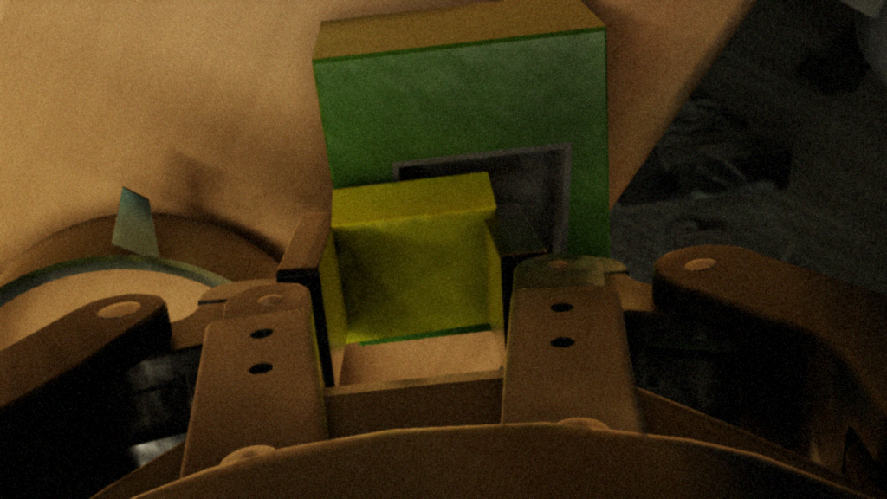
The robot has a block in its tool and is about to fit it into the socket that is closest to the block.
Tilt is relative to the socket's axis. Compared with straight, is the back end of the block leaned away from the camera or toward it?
Away from the camera

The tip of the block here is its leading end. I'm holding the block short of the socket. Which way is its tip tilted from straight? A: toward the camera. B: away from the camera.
A

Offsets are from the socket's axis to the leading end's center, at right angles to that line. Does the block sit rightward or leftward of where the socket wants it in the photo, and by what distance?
Leftward, 14 mm

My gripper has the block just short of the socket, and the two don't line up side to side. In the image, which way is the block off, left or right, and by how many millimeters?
Left, 14 mm

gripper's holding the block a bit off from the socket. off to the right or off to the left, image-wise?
to the left
